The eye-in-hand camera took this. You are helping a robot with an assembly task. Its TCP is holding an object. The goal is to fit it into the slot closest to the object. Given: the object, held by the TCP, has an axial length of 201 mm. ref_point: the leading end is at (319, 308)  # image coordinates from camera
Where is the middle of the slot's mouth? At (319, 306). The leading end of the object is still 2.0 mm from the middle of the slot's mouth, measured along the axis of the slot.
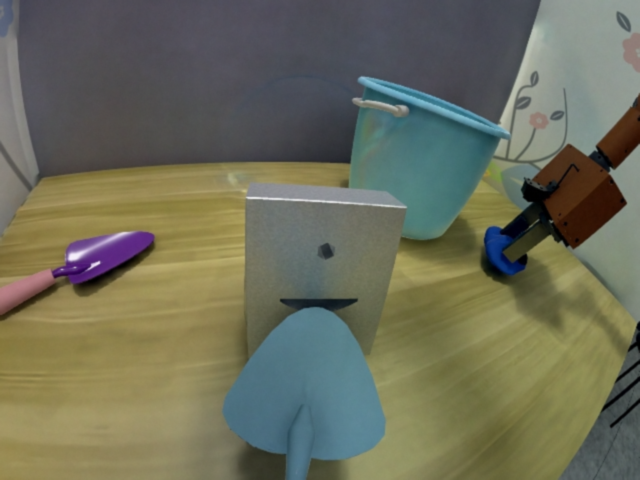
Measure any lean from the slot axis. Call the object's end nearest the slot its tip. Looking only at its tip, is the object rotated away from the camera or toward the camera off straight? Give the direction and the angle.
Toward the camera, 8°

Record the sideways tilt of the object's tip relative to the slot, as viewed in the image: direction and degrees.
Right, 16°

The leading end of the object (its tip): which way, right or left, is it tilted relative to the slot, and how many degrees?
Right, 16°
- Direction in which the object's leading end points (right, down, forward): [0.09, -0.57, 0.82]
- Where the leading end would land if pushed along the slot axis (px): (318, 306)
